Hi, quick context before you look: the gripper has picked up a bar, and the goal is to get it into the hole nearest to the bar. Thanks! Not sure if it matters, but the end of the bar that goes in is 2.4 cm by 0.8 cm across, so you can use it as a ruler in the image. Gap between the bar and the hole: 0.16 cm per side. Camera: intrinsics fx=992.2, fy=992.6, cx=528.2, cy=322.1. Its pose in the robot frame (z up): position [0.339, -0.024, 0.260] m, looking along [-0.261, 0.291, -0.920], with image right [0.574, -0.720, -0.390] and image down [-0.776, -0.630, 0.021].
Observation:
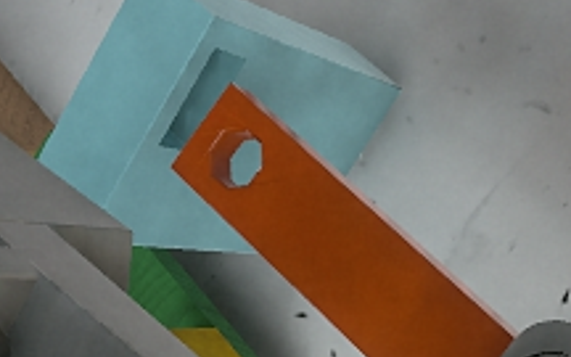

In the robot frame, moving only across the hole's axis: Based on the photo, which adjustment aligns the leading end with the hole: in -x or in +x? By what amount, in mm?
1.5 mm +x

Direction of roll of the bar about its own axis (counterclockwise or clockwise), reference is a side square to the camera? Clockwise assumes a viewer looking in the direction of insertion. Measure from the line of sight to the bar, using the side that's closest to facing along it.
Counterclockwise

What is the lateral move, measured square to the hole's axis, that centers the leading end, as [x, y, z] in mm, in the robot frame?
[1.5, 0.0, -6.3]

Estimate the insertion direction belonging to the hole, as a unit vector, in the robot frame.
[0.00, 1.00, 0.00]

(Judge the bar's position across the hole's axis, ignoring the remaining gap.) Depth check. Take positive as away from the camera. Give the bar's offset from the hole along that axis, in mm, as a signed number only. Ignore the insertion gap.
-5.4

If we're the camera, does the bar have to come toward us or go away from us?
away from us

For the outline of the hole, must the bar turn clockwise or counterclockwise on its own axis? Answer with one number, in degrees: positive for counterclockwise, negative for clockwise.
+7

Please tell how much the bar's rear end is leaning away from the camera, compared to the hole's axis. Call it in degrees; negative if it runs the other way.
-1
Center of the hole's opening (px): (203, 101)
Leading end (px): (210, 129)
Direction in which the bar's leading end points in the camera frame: [-0.71, -0.63, 0.30]
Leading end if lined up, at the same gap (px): (231, 128)
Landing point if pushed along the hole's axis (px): (180, 102)
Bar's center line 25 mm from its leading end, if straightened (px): (280, 193)
